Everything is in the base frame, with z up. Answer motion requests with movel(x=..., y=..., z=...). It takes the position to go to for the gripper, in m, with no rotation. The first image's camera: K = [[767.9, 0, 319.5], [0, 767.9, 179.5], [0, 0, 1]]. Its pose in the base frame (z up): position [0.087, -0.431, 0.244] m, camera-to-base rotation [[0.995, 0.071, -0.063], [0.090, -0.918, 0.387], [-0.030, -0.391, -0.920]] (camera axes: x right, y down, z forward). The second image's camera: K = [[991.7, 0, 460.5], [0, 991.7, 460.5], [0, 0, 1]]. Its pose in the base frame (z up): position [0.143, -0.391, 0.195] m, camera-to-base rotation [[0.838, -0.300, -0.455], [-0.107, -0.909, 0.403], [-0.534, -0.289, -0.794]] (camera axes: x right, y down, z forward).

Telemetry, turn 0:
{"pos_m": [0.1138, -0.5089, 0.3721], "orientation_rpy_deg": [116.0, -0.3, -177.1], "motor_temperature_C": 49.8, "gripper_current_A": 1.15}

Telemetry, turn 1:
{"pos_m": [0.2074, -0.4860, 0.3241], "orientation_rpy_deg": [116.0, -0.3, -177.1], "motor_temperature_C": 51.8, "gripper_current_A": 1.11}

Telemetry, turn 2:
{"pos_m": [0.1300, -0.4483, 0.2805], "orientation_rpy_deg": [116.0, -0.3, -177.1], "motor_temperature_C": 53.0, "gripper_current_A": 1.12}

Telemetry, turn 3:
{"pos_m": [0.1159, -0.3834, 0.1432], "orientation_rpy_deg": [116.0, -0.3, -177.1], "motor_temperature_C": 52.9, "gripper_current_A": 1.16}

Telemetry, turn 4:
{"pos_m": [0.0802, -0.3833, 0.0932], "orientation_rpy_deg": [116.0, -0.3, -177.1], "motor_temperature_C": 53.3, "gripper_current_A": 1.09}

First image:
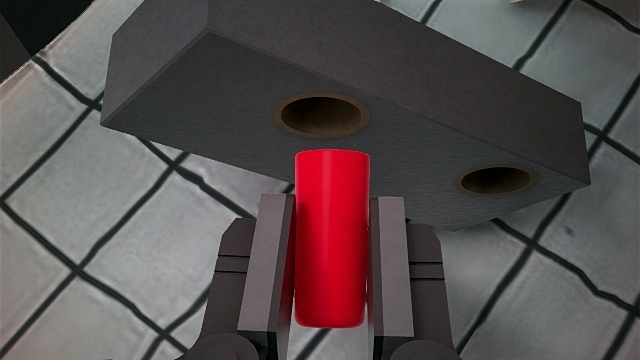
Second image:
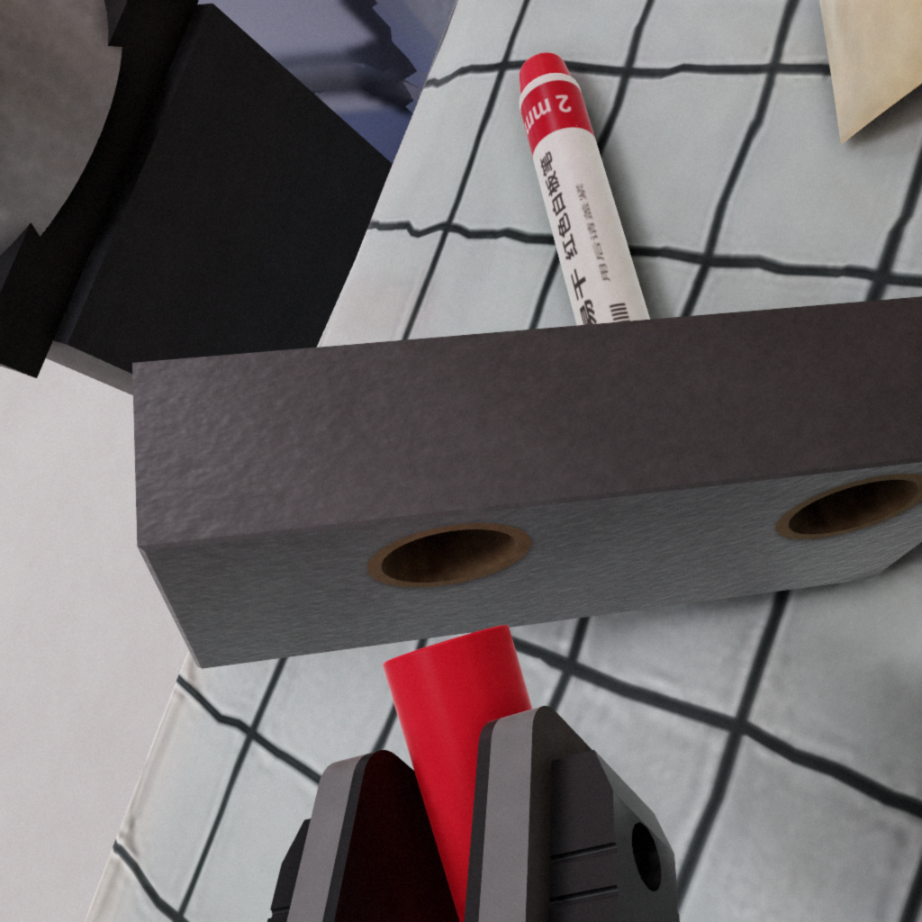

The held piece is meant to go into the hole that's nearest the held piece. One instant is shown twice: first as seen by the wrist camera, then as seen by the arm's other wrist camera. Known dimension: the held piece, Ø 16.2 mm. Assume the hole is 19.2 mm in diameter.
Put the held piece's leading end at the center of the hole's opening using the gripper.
movel(x=0.0761, y=-0.3687, z=0.0832)
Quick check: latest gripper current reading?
1.09 A
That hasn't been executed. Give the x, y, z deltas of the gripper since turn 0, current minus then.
[-0.0336, 0.1256, -0.2789]
